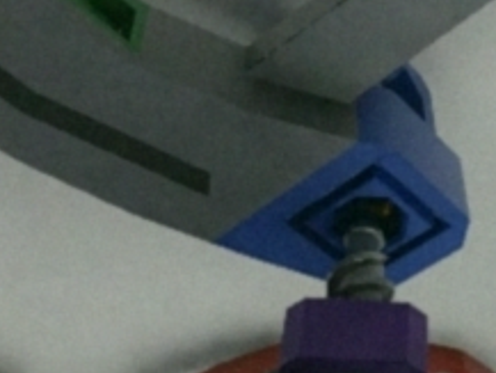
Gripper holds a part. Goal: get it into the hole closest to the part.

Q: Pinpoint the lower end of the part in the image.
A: (364, 229)
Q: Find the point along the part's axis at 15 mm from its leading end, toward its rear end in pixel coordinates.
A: (359, 298)
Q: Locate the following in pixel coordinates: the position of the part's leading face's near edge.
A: (363, 216)
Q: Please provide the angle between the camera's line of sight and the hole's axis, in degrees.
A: 45°
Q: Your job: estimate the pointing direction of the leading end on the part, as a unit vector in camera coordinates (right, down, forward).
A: [0.05, -0.74, 0.68]
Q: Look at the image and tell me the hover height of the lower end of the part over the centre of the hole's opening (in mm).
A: 0.5 mm
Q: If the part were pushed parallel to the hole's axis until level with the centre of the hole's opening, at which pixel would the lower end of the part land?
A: (364, 227)
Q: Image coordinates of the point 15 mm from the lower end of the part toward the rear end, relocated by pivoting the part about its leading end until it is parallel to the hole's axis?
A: (368, 296)
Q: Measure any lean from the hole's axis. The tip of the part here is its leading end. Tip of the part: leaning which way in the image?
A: Right
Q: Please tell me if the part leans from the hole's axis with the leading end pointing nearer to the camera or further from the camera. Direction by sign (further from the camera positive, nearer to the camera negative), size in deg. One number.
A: -2
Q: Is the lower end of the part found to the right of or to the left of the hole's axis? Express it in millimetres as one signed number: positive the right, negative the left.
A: -0.6
